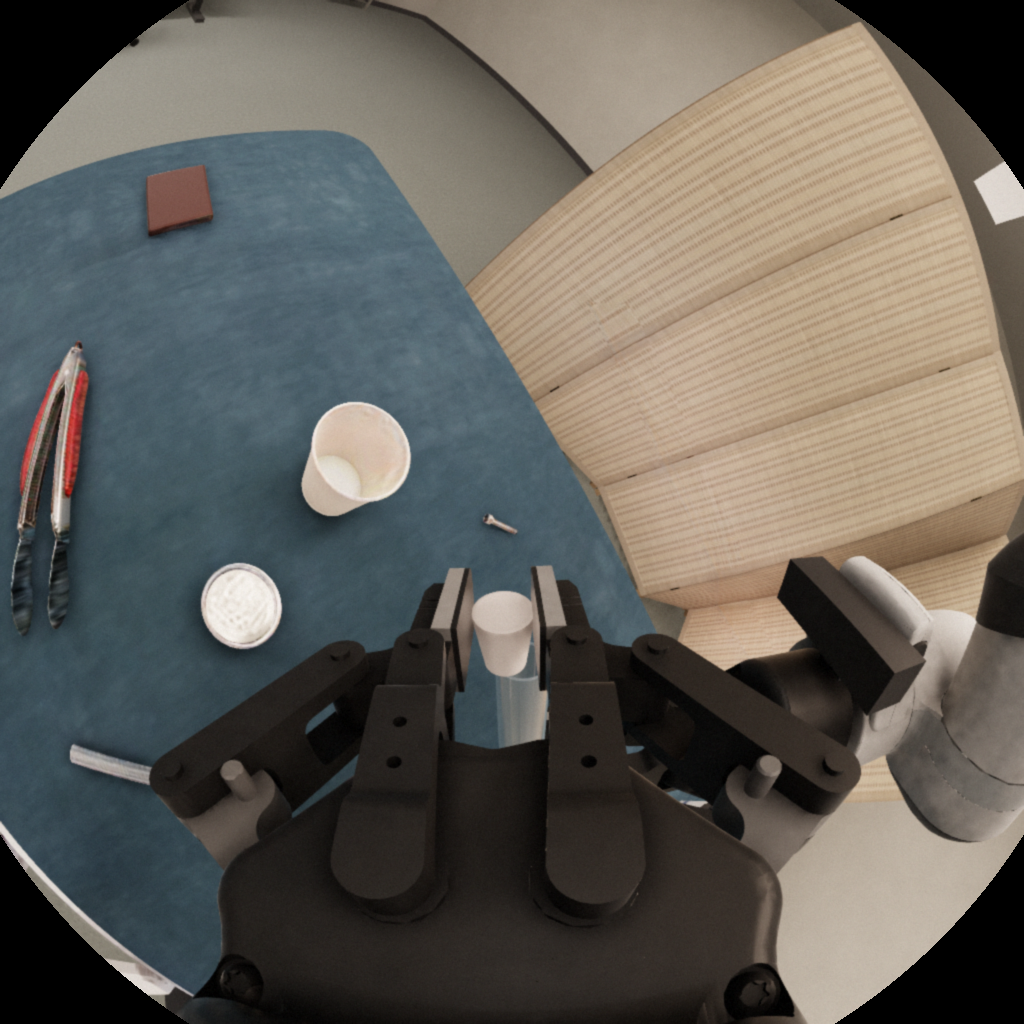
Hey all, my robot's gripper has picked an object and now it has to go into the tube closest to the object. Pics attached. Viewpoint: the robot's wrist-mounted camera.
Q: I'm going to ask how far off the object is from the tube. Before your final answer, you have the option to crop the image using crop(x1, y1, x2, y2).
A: crop(440, 590, 600, 750)
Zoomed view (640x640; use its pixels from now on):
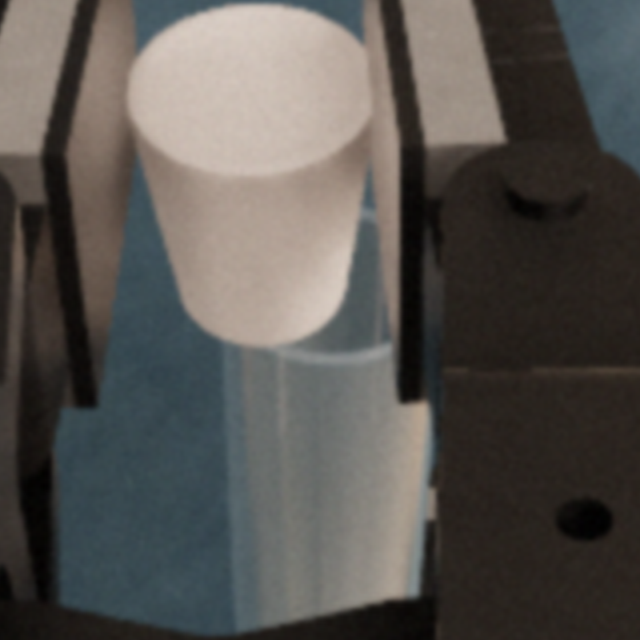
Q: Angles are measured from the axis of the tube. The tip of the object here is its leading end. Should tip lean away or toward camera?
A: toward
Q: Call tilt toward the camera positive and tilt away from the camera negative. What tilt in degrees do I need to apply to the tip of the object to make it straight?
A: +5.1°
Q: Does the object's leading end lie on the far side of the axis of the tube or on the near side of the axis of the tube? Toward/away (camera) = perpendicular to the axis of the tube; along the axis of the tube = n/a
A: Near side
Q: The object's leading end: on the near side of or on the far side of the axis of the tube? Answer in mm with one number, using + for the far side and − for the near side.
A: -2
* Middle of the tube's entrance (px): (332, 277)
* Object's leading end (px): (263, 286)
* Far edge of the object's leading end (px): (264, 225)
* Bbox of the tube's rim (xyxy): [231, 210, 432, 349]
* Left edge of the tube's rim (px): (231, 277)
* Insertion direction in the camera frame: [0.00, 0.91, 0.42]
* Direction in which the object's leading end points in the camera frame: [0.02, 0.87, 0.50]
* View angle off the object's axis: 39.7 deg
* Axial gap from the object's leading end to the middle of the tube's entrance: 1 mm
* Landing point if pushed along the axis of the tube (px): (263, 292)
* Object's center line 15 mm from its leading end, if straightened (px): (260, 165)
